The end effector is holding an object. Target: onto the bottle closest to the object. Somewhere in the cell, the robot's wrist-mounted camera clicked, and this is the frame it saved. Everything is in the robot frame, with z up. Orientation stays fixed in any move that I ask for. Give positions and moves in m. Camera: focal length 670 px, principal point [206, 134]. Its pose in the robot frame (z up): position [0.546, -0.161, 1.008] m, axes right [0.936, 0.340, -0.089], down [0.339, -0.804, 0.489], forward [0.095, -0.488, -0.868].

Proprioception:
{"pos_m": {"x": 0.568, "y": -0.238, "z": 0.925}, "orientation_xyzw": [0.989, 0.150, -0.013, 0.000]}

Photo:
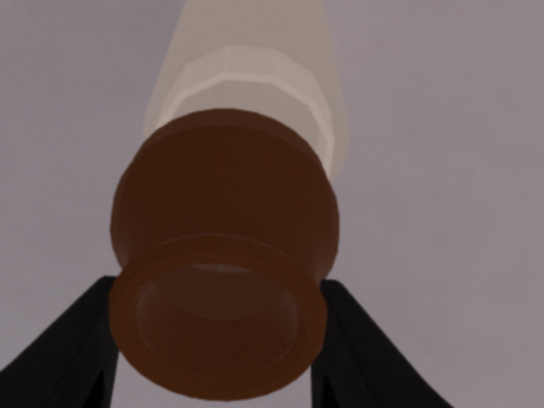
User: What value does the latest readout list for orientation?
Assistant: [0.989, 0.150, -0.013, 0.000]

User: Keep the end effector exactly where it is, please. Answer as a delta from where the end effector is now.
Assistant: {"x": 0.000, "y": 0.000, "z": 0.000}

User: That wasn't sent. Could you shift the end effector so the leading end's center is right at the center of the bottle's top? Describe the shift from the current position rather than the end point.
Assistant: {"x": 0.000, "y": 0.007, "z": -0.005}
